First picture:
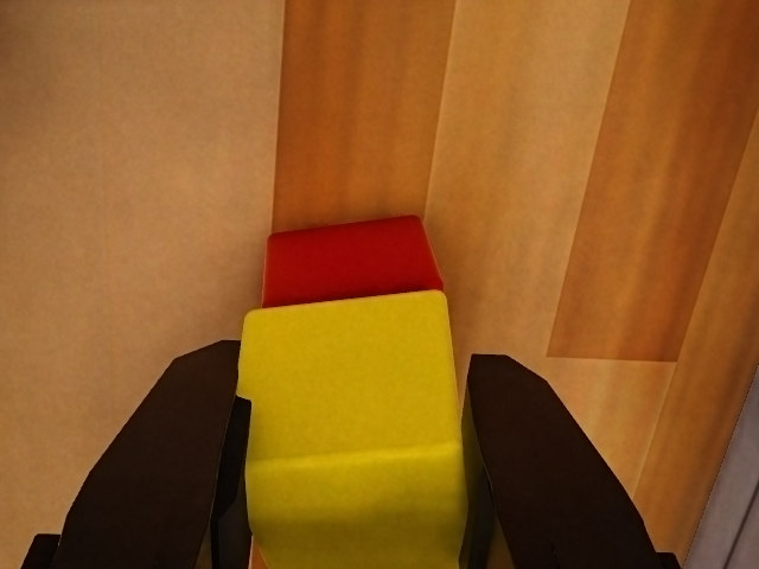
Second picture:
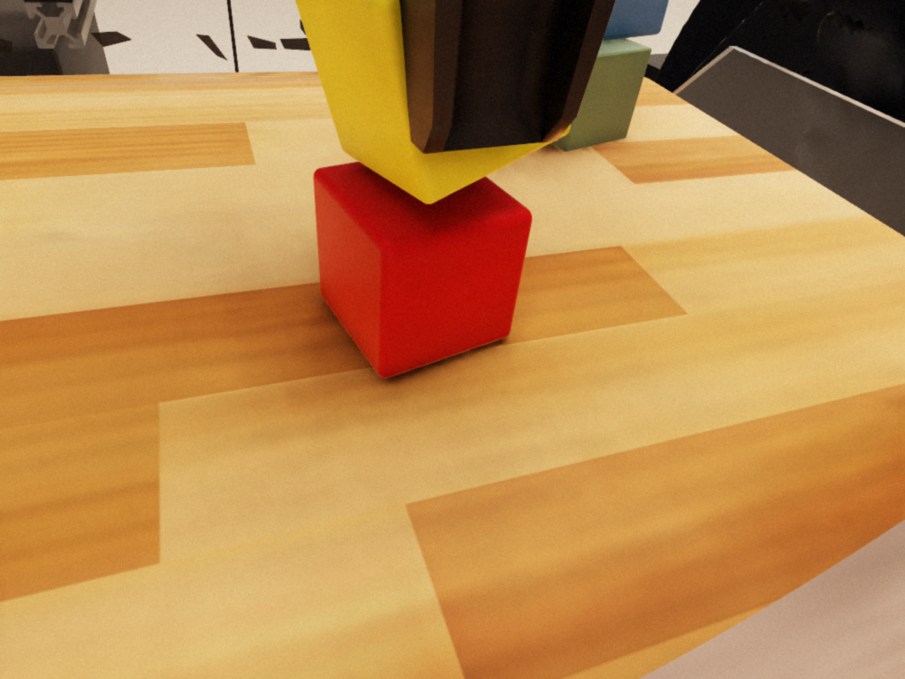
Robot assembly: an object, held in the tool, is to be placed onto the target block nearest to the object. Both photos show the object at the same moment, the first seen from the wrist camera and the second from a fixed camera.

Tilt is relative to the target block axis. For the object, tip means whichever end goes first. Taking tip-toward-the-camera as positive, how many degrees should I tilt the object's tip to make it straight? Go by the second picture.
3 degrees
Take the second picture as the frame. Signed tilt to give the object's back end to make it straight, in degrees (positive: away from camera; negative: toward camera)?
+3°
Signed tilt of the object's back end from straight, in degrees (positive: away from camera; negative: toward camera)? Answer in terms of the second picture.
-3°
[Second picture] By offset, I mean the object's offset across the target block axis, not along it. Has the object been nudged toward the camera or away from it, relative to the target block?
Away from it
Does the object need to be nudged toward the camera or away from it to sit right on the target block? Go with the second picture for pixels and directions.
Toward it
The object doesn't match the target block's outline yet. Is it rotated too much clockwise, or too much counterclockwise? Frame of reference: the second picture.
It's rotated too much counterclockwise.
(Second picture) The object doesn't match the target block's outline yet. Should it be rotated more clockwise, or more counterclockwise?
It should be rotated more clockwise.
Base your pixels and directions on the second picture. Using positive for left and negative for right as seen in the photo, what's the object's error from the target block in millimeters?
-4.8 mm
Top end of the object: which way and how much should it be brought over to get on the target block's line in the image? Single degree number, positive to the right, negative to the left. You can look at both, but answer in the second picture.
15°
